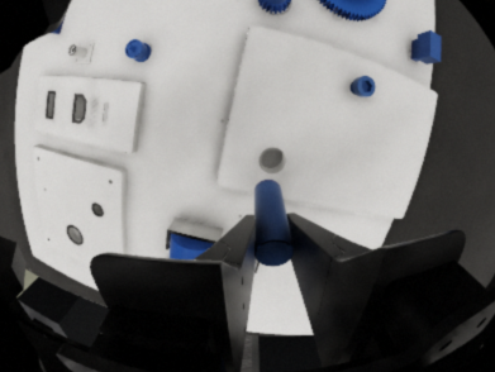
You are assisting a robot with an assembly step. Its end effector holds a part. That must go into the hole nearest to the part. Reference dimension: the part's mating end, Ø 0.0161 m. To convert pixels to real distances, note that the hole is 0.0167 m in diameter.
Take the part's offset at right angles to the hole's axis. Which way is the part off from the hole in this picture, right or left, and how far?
Left, 8 mm
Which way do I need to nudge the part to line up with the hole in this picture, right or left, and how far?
Right, 8 mm
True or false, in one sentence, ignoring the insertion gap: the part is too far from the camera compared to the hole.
True, it is too far from the camera.
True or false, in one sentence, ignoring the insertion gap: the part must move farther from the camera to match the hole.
False, it must not move farther from the camera.
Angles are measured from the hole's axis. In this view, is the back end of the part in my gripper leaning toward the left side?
Yes
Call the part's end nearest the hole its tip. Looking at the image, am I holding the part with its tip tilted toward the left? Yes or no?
No
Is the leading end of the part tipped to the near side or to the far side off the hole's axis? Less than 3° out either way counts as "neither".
near side
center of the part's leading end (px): (267, 191)
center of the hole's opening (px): (272, 160)
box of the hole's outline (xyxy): [259, 147, 285, 173]
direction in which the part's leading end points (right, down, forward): [0.03, -0.42, 0.91]
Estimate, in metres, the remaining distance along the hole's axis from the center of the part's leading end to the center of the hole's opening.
Unclear when looking along the axis: about 0.009 to 0.025 m. A side view would help.
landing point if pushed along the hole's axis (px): (266, 183)
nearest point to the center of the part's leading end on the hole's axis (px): (275, 166)
